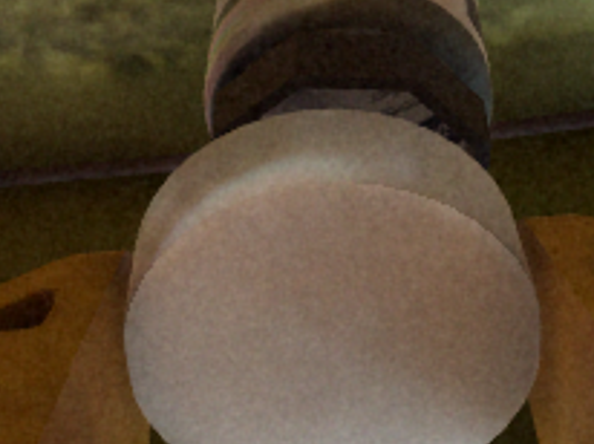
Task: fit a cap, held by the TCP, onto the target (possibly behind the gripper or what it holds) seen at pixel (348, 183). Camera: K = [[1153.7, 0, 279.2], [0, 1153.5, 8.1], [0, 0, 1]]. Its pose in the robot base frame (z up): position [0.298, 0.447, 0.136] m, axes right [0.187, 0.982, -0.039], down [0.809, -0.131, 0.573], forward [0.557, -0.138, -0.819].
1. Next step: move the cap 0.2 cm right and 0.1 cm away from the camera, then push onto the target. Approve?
Not yet. Tilt the cap's rear end 3 degrees left and 8 degrees away from the camera, pivoting on its leading end. Then make that move, and push it straight on.
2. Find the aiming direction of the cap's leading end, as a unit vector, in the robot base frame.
[0.12, -0.08, -0.99]
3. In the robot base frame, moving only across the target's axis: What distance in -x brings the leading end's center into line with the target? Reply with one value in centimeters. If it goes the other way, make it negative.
-0.1
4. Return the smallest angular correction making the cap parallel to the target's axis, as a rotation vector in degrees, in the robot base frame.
[4, 7, 0]
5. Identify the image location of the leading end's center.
(326, 268)
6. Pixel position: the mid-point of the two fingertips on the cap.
(328, 284)
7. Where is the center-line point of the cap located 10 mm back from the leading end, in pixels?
(332, 352)
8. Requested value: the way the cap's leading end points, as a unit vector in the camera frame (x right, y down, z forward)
[-0.01, -0.46, 0.89]
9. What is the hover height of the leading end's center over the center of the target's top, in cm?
1.1
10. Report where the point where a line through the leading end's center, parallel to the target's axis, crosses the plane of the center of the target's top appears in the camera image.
(327, 177)
